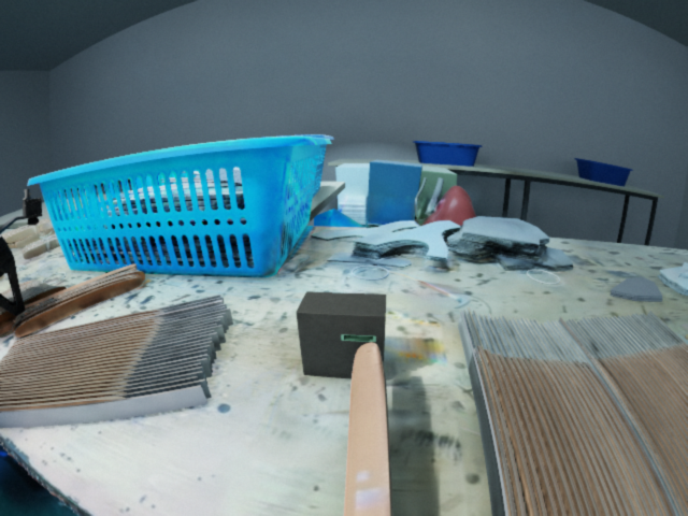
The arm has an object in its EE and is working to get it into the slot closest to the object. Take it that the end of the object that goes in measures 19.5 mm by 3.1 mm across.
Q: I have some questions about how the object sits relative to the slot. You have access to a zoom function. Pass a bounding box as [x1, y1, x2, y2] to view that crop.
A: [300, 310, 420, 430]
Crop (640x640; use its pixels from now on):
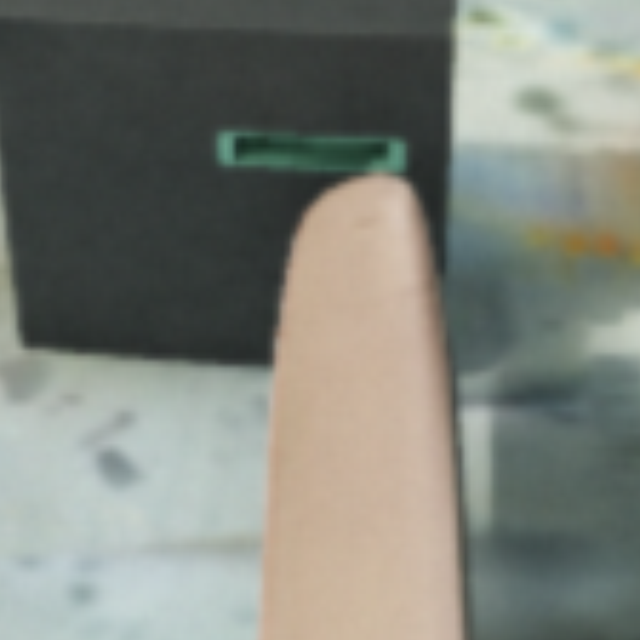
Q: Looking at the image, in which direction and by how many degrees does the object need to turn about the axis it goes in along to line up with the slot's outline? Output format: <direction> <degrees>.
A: clockwise 22
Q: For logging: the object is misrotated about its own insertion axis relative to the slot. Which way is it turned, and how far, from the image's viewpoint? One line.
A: counterclockwise 22 degrees
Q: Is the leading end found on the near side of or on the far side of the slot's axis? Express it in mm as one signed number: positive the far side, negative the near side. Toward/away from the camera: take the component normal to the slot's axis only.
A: -1
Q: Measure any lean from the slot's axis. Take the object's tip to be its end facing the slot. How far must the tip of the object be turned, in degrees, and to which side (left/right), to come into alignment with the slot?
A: 5 degrees, right
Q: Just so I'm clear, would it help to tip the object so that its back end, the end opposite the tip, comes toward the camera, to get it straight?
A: Yes
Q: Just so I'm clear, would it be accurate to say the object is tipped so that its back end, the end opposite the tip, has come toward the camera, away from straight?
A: No
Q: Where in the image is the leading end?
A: [359, 187]
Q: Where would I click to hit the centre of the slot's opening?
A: [311, 152]
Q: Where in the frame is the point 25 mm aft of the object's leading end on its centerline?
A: [362, 325]
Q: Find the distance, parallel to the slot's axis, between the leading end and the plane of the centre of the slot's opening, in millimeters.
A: 8 mm
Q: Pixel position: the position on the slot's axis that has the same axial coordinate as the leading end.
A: [305, 188]
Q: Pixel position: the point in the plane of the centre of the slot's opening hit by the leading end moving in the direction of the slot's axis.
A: [364, 152]
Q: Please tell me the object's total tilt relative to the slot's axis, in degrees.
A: 7 degrees
